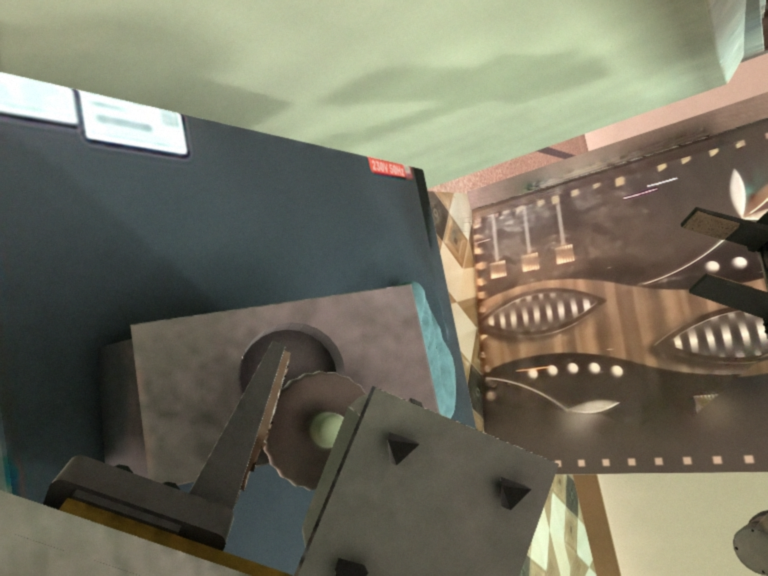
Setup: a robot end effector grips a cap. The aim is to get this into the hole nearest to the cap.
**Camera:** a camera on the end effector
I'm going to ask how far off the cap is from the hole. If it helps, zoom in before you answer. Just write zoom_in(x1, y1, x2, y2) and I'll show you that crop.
zoom_in(180, 156, 600, 576)
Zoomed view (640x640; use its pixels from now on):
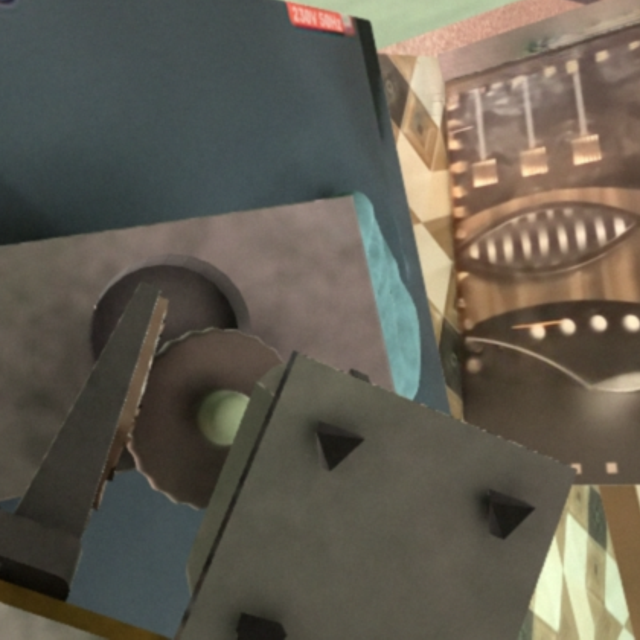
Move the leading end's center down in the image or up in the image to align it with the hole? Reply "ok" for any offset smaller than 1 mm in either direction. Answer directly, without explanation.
up
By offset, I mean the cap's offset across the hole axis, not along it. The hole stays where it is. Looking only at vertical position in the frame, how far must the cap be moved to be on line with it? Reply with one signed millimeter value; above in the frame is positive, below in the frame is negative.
+18.4 mm
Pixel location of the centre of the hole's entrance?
(172, 333)
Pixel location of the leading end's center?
(211, 416)
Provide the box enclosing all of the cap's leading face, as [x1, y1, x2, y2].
[123, 329, 295, 507]
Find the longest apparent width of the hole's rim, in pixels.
165
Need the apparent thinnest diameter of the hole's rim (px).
162
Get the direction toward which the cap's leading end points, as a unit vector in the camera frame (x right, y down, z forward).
[-0.28, 0.23, 0.93]
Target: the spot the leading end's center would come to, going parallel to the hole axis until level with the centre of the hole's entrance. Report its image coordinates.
(200, 417)
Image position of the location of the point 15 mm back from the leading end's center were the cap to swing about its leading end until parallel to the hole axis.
(224, 416)
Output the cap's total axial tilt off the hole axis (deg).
1
